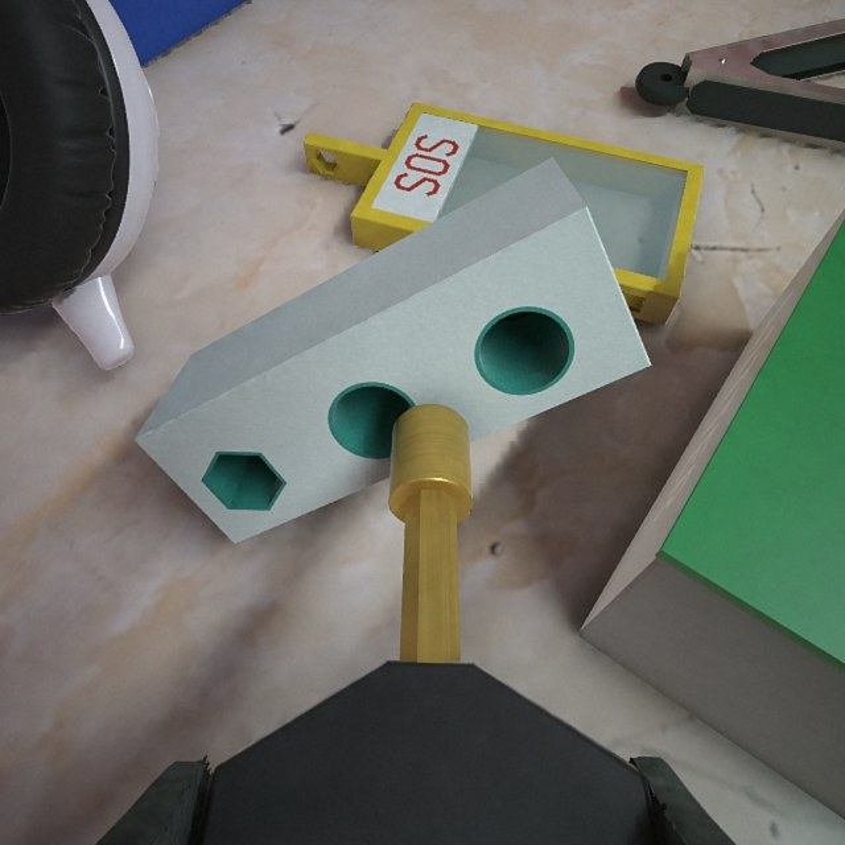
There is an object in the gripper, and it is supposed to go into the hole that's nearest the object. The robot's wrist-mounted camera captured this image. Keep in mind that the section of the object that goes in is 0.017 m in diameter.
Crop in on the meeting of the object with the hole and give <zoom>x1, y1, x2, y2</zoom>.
<zoom>270, 310, 670, 710</zoom>
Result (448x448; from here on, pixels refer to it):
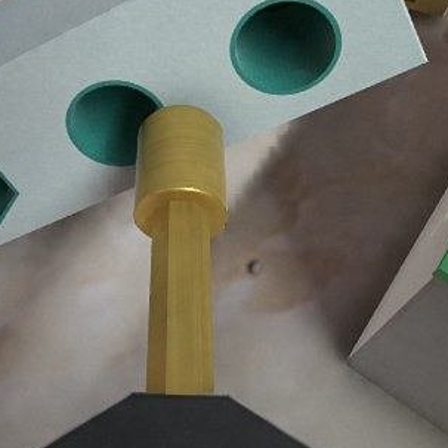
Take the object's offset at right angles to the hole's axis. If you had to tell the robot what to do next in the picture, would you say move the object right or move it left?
I'd say move it left.
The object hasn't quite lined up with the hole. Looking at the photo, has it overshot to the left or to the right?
It has overshot to the right.
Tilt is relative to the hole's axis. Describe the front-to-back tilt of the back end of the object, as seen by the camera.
Leaning away from the camera
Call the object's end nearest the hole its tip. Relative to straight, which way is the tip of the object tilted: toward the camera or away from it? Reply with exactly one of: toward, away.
toward
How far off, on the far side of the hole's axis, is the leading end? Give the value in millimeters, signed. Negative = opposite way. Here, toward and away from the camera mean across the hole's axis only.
-1
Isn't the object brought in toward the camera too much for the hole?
Yes
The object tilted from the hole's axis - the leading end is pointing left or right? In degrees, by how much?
1° left
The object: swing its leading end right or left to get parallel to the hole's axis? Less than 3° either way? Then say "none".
none
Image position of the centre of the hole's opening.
(117, 125)
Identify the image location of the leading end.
(181, 130)
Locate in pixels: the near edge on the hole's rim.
(119, 84)
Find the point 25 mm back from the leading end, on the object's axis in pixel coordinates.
(180, 232)
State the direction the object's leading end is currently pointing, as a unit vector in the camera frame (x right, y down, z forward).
[0.01, -0.72, 0.70]
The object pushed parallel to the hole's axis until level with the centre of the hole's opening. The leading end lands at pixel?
(181, 124)
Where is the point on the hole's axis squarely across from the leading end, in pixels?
(116, 130)
